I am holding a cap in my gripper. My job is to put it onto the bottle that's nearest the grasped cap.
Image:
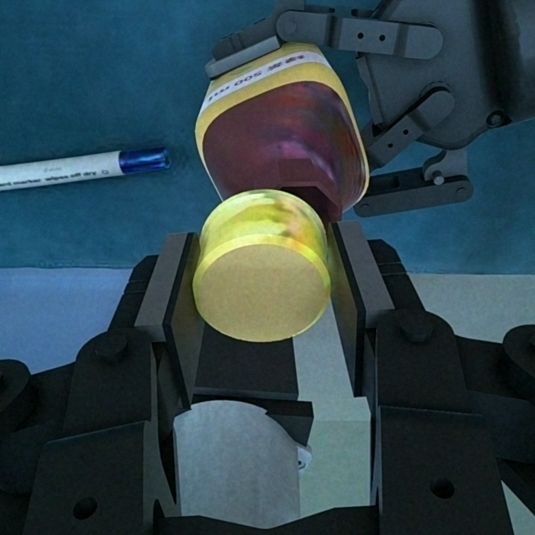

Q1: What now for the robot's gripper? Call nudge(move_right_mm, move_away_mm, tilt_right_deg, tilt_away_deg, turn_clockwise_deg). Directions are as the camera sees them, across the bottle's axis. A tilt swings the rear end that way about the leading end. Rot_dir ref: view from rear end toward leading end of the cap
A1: nudge(10.5, 3.1, 1, -1, 0)

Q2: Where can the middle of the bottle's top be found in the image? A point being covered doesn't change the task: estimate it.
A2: (298, 222)

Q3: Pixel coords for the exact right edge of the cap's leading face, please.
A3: (326, 238)

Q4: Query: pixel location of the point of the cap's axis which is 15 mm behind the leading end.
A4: (263, 277)

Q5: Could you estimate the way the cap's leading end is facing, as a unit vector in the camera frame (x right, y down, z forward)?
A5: [-0.01, -0.55, 0.84]

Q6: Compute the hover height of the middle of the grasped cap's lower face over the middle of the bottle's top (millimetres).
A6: 16.5 mm

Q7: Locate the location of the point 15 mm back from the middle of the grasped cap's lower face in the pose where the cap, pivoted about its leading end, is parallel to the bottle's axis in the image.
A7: (264, 276)

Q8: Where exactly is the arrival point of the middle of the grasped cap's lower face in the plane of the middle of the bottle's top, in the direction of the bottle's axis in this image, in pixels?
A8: (262, 217)
